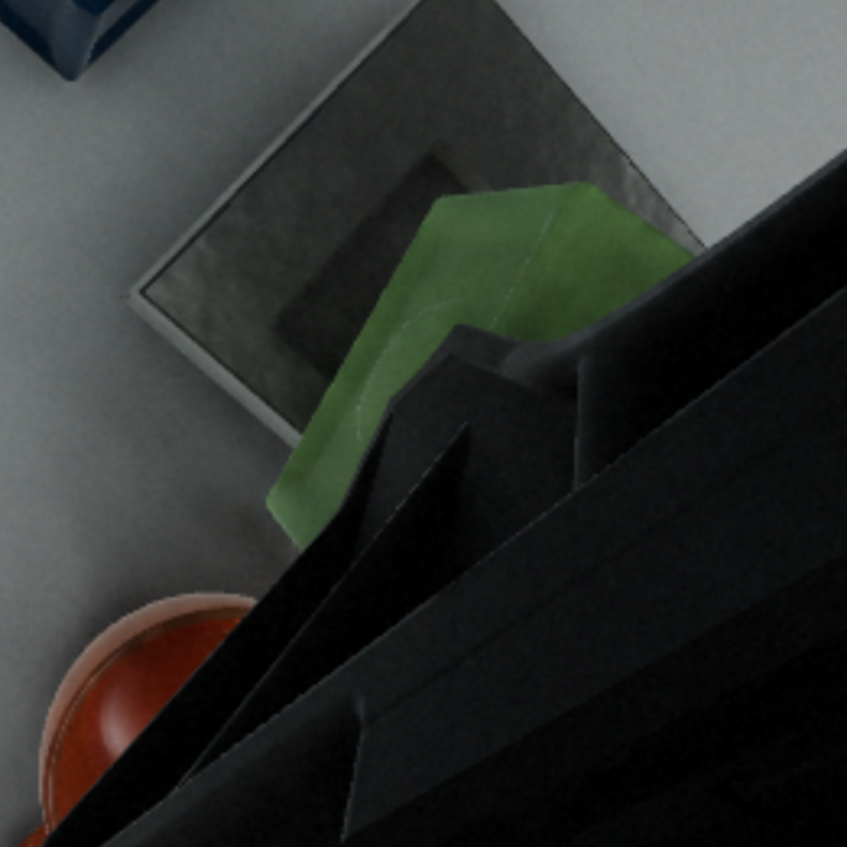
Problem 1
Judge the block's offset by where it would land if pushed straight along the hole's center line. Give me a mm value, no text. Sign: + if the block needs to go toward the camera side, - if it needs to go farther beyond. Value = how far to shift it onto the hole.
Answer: -16.9
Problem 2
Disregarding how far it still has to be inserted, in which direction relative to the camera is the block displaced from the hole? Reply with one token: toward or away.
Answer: toward
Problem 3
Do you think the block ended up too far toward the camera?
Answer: Yes
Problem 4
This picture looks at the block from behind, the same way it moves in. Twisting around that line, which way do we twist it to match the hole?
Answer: Clockwise.
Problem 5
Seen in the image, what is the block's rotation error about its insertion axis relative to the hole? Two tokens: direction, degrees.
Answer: anticlockwise 13
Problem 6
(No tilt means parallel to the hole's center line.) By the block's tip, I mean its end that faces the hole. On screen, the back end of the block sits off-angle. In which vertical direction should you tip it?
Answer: Up
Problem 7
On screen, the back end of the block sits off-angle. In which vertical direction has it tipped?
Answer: Down
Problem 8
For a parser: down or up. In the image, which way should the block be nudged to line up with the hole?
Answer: up
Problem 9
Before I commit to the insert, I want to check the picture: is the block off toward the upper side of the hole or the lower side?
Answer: It's off toward the lower side in the picture.
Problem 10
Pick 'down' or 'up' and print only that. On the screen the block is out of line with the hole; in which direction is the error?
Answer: down
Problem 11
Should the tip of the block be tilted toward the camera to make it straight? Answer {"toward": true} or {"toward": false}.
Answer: {"toward": true}
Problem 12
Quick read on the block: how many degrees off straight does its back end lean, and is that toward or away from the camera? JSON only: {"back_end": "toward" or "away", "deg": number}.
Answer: {"back_end": "toward", "deg": 4}
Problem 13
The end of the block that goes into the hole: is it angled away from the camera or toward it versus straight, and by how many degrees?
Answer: Away from the camera, 4°
